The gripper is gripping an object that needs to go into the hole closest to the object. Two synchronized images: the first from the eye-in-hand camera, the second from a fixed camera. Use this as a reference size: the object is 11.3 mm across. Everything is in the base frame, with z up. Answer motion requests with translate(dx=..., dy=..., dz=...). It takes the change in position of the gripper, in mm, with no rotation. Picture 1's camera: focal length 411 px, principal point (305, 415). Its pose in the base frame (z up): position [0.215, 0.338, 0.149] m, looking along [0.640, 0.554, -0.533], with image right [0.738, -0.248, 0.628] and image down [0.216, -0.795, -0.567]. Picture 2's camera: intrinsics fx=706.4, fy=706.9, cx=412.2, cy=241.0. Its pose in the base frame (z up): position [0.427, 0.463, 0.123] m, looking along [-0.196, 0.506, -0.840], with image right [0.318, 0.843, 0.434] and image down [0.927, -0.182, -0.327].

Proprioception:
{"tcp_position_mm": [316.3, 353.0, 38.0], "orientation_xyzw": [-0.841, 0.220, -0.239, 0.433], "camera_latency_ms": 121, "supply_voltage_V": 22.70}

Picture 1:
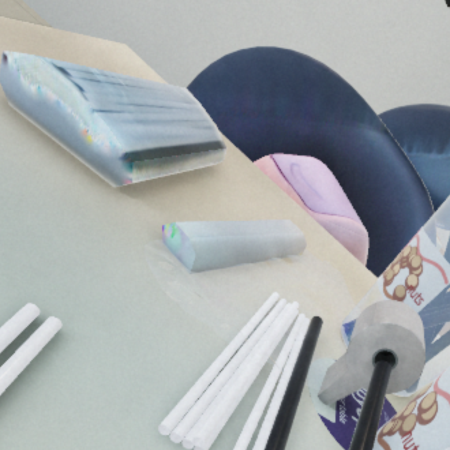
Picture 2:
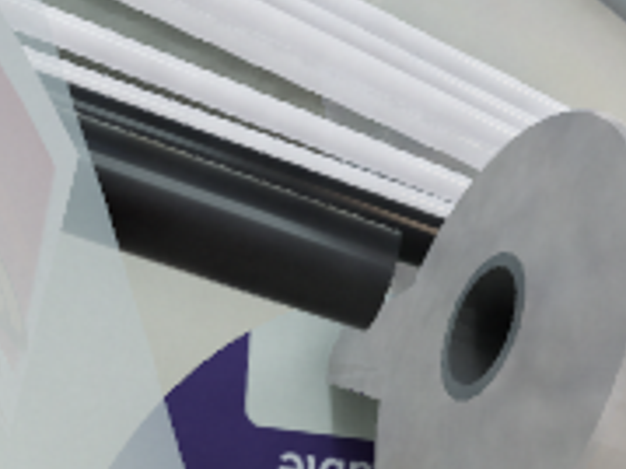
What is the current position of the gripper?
[316.3, 353.0, 38.0]

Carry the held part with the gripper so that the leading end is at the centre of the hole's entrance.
translate(dx=7.5, dy=10.1, dz=0.3)
